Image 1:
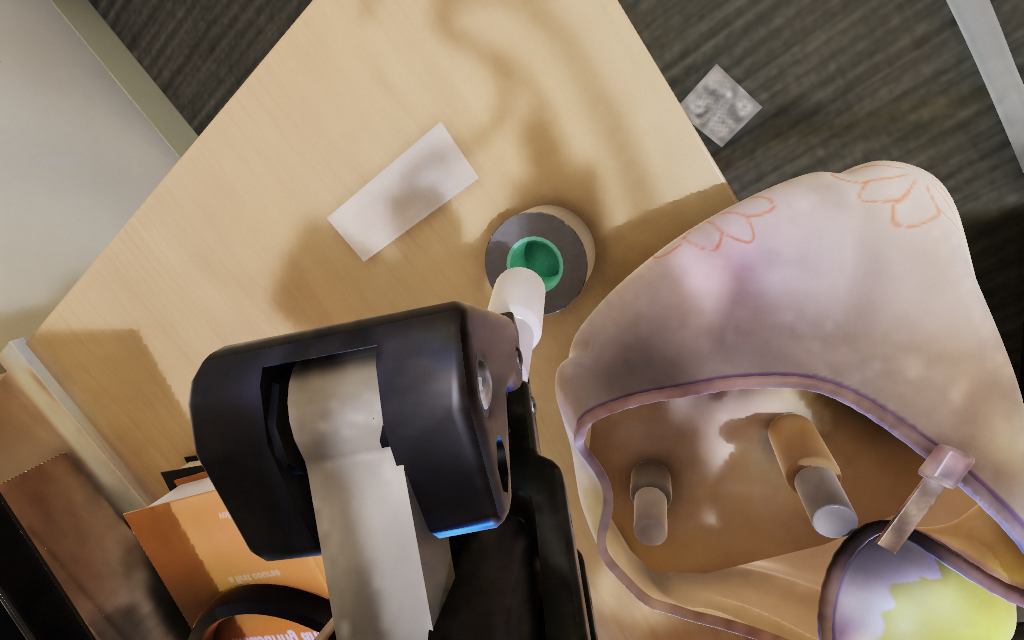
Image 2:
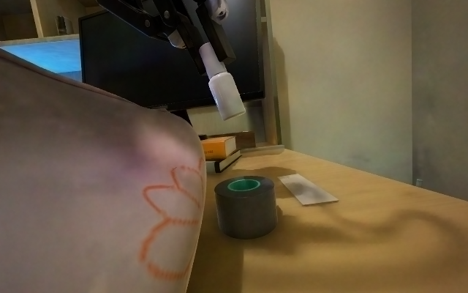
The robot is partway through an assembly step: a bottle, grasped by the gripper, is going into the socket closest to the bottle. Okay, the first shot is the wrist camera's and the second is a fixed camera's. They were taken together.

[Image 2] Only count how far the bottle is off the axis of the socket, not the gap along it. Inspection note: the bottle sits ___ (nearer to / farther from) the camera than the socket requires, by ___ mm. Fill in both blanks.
Nearer to, 9.1 mm
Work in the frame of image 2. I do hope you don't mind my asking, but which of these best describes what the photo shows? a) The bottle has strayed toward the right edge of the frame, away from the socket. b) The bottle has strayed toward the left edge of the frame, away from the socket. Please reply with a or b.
b
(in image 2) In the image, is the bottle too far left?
Yes
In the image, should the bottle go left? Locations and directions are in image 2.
No
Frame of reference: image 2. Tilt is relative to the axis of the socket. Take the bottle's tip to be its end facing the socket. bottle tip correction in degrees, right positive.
-15
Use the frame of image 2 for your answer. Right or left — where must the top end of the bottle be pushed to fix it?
It must be pushed to the right.
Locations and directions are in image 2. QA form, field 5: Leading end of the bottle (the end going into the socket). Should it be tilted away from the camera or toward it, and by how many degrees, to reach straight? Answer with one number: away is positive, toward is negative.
-2°
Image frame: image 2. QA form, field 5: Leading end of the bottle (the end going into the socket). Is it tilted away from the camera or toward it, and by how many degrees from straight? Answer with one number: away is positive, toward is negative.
2°
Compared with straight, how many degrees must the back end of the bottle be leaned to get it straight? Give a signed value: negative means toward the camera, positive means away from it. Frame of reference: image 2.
+2°
